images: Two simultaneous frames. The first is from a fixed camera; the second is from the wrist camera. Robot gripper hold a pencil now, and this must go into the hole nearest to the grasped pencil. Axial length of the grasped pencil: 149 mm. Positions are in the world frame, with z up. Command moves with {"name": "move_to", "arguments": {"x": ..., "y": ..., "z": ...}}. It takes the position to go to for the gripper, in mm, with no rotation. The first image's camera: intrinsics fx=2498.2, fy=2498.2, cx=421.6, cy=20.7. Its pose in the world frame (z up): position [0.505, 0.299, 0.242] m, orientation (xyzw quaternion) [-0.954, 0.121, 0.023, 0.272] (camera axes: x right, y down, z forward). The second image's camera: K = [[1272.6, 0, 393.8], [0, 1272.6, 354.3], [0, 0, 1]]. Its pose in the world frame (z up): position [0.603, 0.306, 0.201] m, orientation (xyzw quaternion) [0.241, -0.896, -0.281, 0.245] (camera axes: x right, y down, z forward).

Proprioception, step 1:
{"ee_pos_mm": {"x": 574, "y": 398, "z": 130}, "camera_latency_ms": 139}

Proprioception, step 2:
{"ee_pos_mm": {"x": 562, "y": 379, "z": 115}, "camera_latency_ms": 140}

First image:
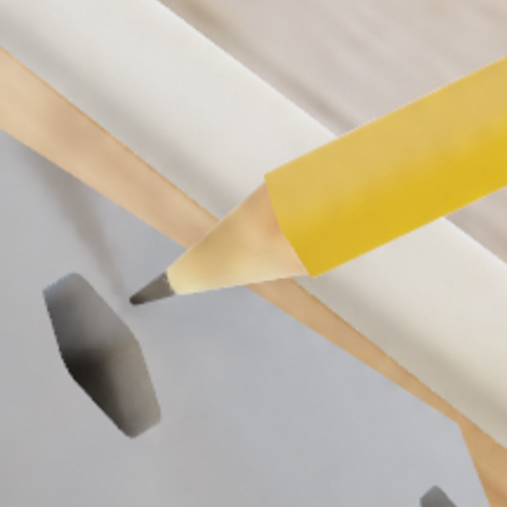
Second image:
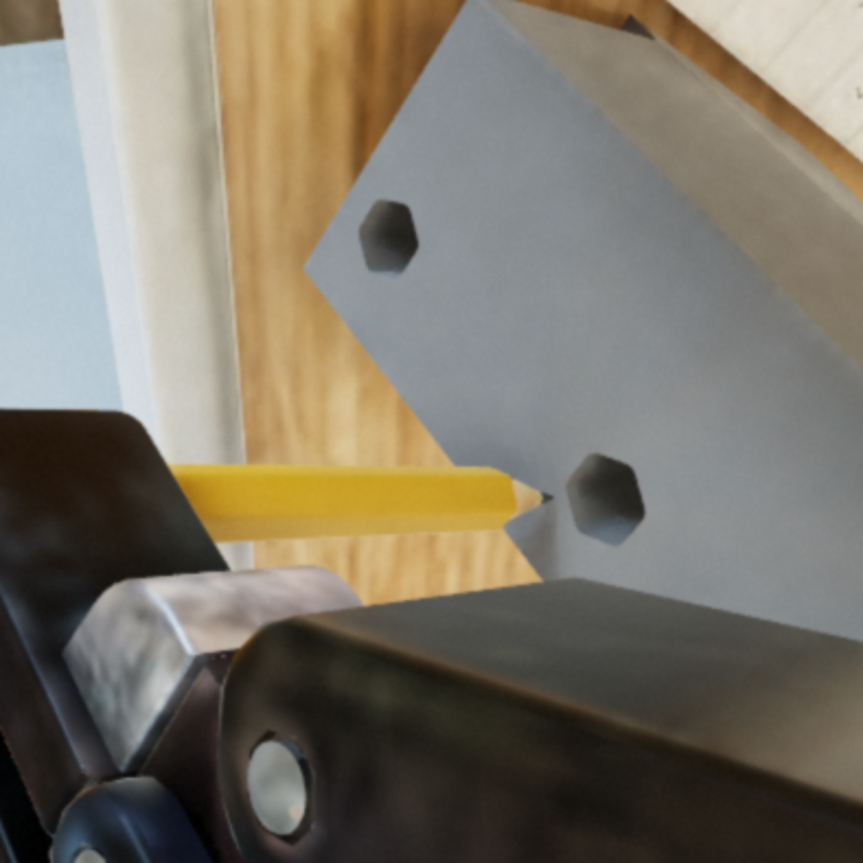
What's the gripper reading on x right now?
562 mm
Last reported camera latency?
140 ms
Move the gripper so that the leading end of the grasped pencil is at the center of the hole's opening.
{"name": "move_to", "arguments": {"x": 560, "y": 373, "z": 120}}
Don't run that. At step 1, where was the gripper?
{"x": 574, "y": 398, "z": 130}
